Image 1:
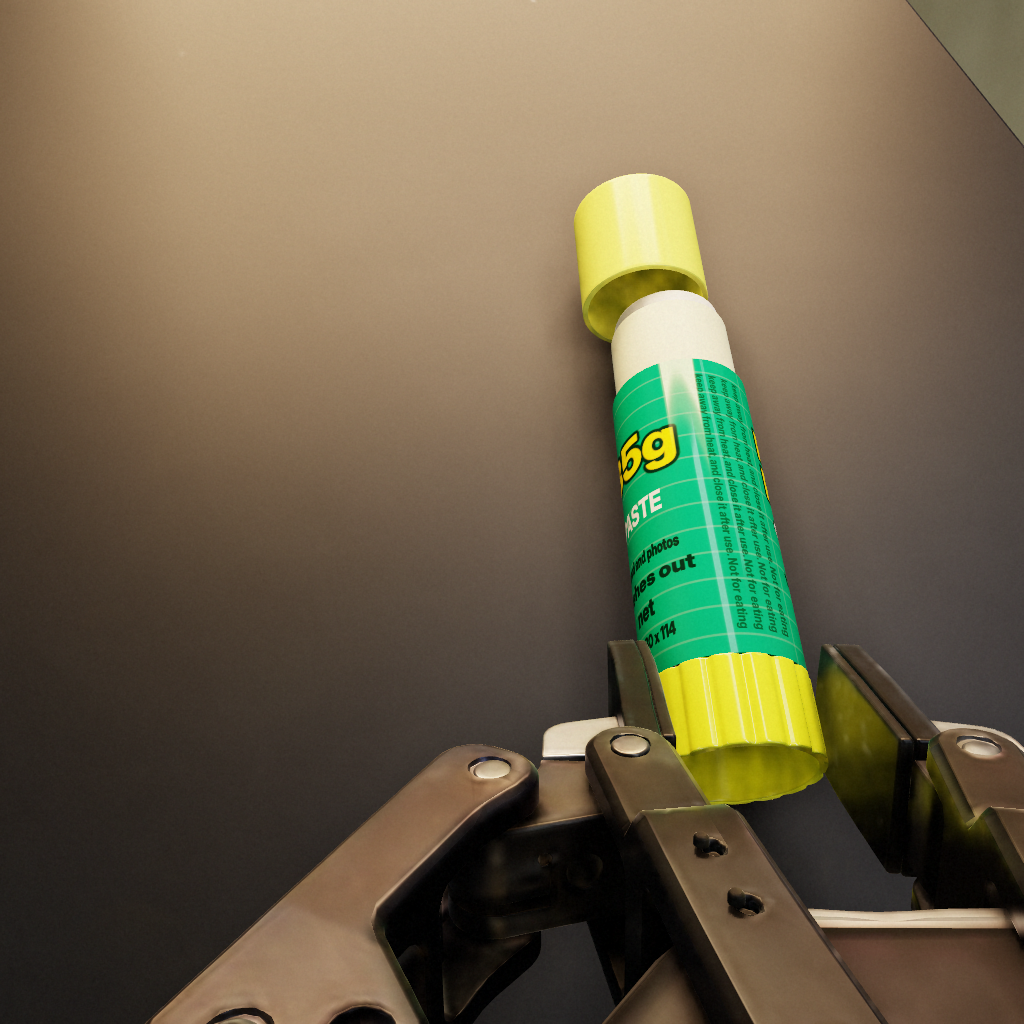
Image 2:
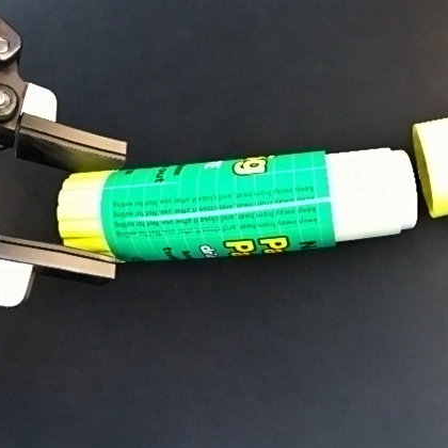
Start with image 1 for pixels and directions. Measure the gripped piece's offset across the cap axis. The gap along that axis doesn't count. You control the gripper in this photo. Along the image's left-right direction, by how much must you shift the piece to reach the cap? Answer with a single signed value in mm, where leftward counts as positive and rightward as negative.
+4 mm
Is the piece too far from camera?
Yes
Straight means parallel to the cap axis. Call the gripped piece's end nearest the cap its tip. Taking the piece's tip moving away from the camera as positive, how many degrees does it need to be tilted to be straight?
-9°
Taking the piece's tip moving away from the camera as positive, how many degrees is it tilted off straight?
9°
